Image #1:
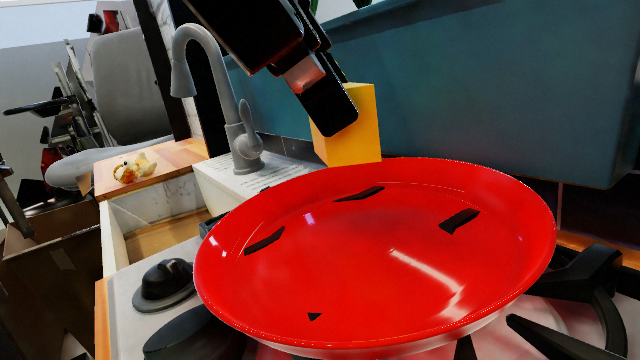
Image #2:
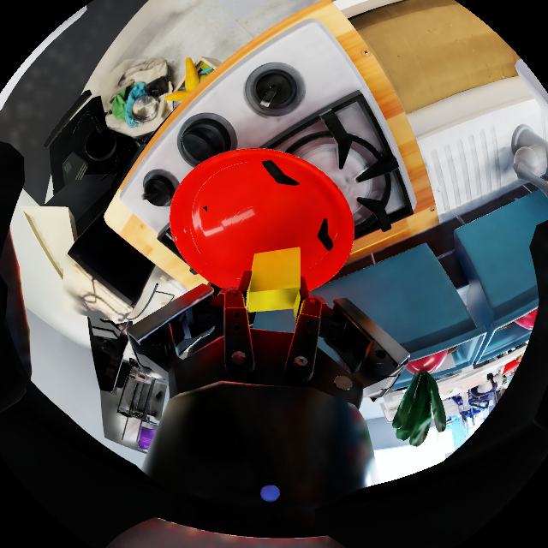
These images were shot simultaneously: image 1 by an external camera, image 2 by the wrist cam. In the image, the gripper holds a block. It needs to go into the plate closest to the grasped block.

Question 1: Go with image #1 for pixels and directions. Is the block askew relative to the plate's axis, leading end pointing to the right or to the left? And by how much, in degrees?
2° left

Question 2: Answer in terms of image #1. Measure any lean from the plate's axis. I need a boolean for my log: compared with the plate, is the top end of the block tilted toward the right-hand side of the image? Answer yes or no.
yes

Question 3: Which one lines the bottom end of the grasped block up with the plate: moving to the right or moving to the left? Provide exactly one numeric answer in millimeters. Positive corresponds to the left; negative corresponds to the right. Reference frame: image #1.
-2

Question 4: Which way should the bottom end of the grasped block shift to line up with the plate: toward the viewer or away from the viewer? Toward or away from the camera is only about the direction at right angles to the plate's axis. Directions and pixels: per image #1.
Toward

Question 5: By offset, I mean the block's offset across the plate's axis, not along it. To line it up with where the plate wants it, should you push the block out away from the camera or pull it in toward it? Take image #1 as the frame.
Pull in
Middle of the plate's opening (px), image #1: (358, 212)
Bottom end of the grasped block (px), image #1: (344, 156)
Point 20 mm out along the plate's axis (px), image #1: (352, 179)
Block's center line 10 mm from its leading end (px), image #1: (342, 140)
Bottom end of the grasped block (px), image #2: (275, 261)
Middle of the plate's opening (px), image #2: (258, 242)
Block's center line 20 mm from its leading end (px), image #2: (273, 280)
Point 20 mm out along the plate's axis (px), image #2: (255, 256)
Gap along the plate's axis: 28 mm
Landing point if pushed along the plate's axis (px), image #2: (277, 241)
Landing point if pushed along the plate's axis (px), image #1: (352, 199)
